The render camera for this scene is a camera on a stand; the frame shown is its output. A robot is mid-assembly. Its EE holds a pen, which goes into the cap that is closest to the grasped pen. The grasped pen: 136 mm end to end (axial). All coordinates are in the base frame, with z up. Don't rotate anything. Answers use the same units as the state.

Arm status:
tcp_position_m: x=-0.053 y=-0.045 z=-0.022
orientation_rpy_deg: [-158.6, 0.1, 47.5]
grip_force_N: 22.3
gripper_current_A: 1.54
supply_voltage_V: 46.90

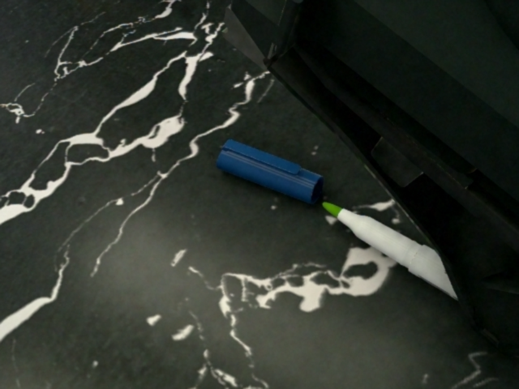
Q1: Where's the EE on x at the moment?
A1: -0.053 m

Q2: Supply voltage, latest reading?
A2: 46.90 V
